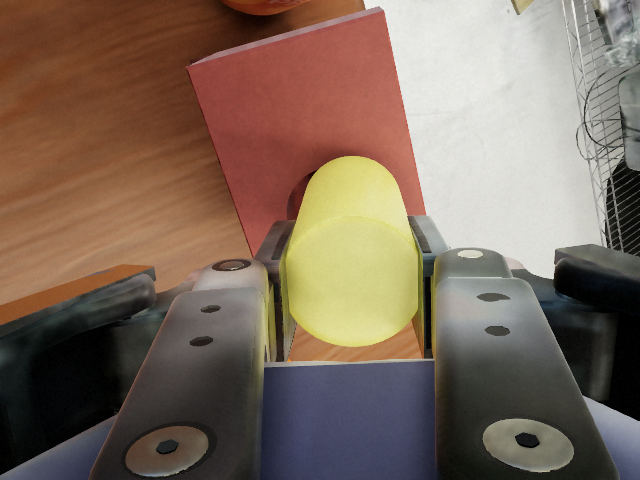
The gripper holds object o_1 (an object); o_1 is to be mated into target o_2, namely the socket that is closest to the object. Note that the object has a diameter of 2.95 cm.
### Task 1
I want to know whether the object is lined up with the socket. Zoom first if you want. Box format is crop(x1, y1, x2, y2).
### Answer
crop(190, 80, 480, 370)
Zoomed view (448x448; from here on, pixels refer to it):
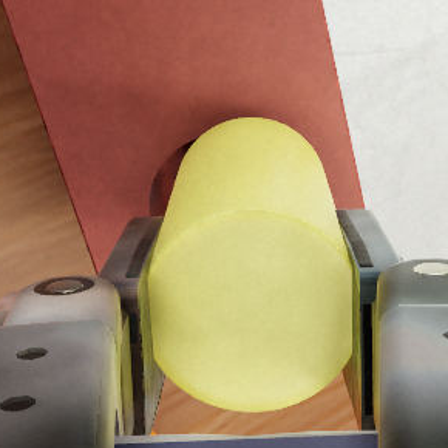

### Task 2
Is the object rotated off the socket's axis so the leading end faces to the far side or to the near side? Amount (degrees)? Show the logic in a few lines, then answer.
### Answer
If it were straight, the object would be seen about 21° from end-on
It's seen about 16° from end-on
Its tail end leans 21 - 16 = 5° to the near side, so its leading end points to the far side
Answer: Far side, 5°

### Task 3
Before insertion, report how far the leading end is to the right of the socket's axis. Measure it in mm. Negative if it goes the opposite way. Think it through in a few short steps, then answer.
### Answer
Leading end at x=250, y=191, socket at x=224, y=207
Gap along the axis ≈ 3.9 mm
Pushed straight in, it lands at x=250, y=184
Its miss has a component of 24.7 px right
Scale that way ≈ 4.93 px/mm
Offset = 24.7 / 4.93 = 5.0 mm
Answer: 5.0

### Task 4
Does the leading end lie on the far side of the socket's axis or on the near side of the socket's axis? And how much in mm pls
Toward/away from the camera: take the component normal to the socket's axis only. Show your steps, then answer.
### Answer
Leading end at x=250, y=191, socket at x=224, y=207
Gap along the axis ≈ 3.9 mm
Pushed straight in, it lands at x=250, y=184
Its miss has a component of 24.4 px to the near side
Scale that way ≈ 4.61 px/mm
Offset = 24.4 / 4.61 = 5.3 mm
Answer: Near side, 5.3 mm
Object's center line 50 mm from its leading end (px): x=250, y=288
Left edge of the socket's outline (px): x=149, y=202
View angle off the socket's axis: 22°
